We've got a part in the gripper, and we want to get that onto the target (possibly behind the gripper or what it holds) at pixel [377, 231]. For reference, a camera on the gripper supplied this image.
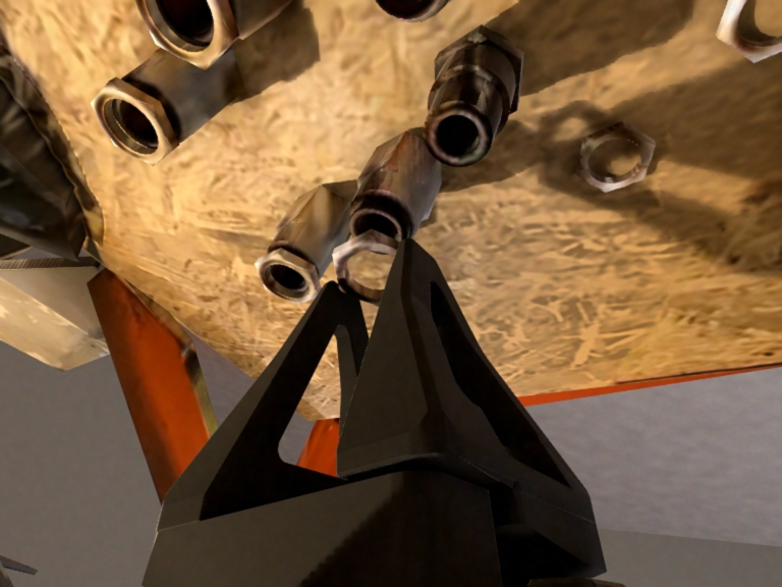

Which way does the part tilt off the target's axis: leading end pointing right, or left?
Left

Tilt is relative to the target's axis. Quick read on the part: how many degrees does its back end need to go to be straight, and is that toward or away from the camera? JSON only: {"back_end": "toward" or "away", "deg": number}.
{"back_end": "away", "deg": 8}
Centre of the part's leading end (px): (376, 267)
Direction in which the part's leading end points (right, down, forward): [0.11, -0.67, 0.74]
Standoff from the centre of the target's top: 1.65 cm
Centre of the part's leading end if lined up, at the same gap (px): (362, 263)
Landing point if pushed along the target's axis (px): (391, 234)
